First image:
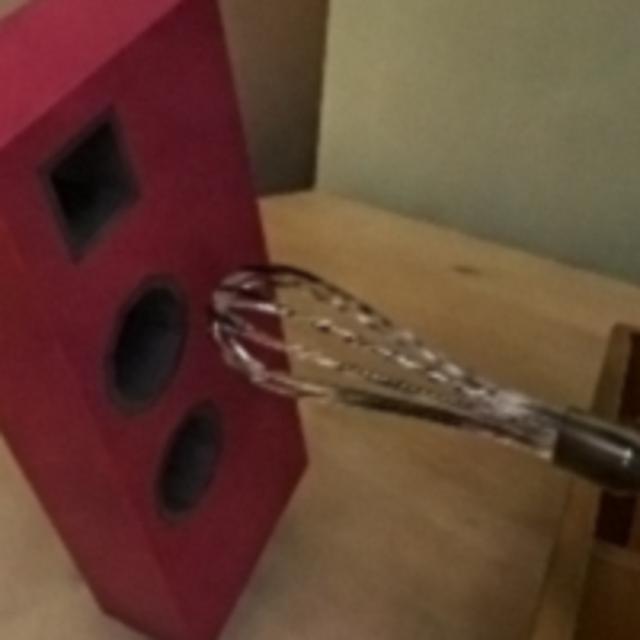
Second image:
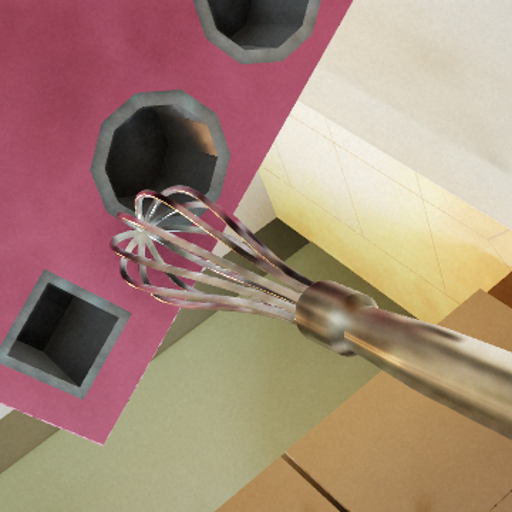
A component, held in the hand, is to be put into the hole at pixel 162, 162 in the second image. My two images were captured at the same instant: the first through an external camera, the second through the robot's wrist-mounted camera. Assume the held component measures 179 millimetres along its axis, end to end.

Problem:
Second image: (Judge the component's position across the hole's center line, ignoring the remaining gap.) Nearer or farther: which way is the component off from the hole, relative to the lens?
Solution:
Nearer

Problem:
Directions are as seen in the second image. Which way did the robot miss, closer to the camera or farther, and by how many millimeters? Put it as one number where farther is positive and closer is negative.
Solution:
-5.1 mm

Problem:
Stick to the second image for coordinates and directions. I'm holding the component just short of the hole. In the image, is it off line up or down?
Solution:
down

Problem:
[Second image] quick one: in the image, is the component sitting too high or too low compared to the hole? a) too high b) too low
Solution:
b

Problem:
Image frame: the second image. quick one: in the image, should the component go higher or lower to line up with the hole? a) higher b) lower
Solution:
a

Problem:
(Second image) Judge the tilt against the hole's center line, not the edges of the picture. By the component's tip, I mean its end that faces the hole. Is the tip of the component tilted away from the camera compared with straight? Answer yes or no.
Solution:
no
